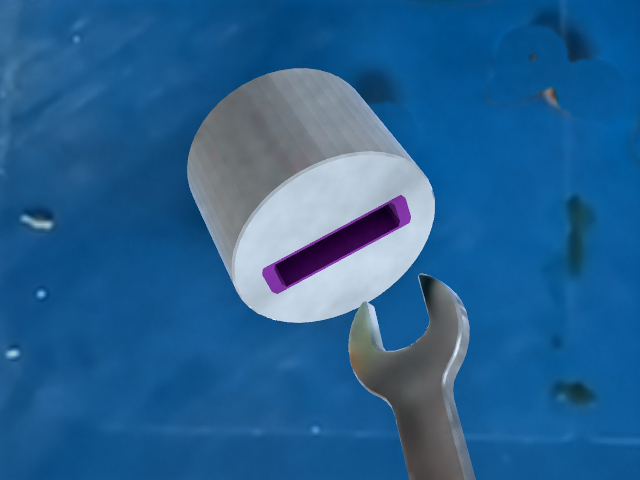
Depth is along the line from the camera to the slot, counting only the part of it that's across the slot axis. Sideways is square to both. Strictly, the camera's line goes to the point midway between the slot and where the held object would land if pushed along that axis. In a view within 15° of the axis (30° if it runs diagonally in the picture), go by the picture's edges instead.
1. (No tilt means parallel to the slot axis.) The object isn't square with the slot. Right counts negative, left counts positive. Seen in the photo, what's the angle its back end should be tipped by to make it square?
-17°
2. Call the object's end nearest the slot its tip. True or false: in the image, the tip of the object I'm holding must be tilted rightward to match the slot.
False
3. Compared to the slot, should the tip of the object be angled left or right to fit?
Left.
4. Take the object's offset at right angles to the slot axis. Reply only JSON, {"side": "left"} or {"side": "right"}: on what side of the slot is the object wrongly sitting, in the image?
{"side": "right"}
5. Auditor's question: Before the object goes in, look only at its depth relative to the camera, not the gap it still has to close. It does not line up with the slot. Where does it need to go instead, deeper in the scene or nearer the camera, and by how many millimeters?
Nearer the camera, 3 mm
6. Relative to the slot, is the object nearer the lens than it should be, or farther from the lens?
Farther
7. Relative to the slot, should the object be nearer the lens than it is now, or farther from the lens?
Nearer
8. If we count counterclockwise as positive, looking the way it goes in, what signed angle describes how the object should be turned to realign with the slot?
-21°
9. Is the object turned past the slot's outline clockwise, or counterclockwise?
counterclockwise
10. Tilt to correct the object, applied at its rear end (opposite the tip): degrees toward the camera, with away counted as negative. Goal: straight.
5°
